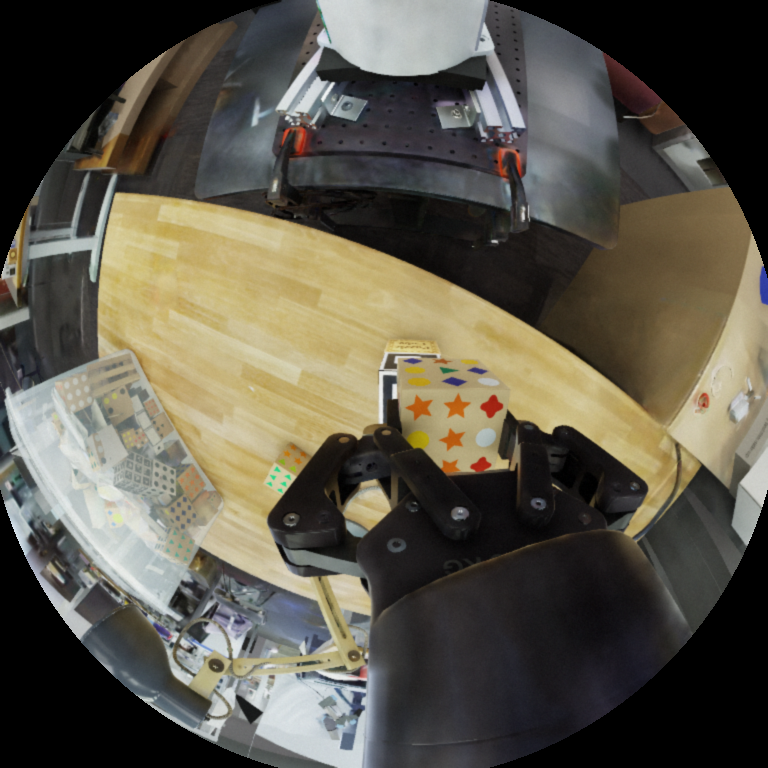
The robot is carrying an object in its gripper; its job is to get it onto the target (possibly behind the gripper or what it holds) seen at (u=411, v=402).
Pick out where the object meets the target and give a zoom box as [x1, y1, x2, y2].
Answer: [340, 290, 520, 470]
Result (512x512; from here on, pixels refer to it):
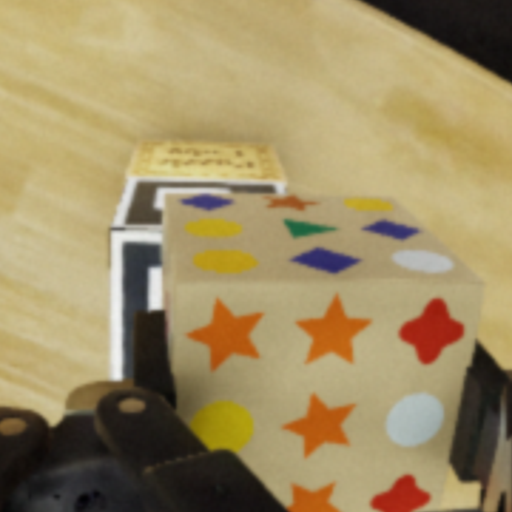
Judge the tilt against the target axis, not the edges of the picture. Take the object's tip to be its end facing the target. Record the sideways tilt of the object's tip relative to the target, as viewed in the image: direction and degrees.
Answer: Left, 4°
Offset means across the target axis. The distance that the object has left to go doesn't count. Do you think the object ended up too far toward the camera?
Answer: Yes
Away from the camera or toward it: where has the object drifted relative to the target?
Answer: Toward it
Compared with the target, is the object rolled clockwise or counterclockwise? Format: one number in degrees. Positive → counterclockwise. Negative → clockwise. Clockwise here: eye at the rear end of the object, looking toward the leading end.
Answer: 0
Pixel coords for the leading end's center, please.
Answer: [275, 303]
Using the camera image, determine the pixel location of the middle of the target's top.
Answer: [202, 319]
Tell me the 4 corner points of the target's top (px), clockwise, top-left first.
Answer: [108, 228], [303, 234], [287, 402], [110, 395]
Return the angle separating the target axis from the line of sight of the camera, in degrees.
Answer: 26
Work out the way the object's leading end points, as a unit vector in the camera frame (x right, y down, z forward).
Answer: [0.02, -0.35, 0.94]
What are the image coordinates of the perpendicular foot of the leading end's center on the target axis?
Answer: [201, 373]
